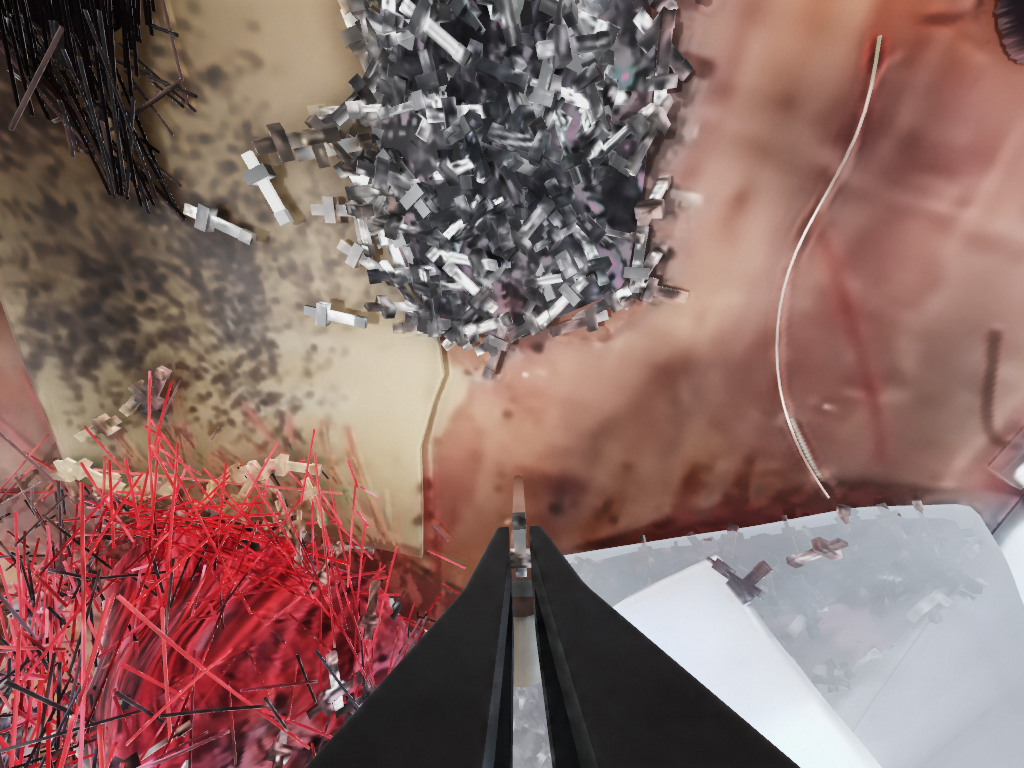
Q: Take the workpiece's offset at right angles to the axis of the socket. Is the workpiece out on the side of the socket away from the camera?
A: Yes
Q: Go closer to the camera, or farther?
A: Closer.
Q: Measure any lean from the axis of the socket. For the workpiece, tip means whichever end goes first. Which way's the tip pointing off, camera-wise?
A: Toward the camera.
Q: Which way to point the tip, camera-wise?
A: Away from the camera.
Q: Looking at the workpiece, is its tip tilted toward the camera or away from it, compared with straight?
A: toward
